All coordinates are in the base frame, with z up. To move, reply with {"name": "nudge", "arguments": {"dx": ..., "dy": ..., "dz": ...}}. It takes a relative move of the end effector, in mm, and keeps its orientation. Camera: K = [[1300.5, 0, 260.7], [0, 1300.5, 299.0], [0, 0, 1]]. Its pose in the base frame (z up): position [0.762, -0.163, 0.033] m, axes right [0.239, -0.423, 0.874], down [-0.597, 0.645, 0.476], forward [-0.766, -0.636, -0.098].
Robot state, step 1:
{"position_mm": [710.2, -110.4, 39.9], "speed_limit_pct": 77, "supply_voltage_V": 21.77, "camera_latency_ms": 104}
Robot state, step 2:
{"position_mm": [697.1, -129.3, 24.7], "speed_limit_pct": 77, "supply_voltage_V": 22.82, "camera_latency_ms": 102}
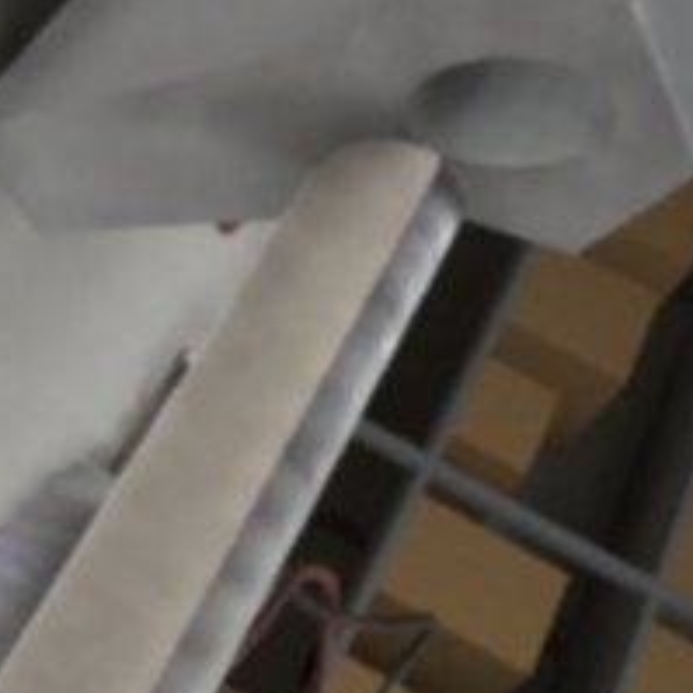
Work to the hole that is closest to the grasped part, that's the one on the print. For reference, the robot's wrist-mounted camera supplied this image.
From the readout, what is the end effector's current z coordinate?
24.7
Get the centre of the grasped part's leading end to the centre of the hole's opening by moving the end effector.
{"name": "nudge", "arguments": {"dx": 7.0, "dy": 0.2, "dz": 4.0}}
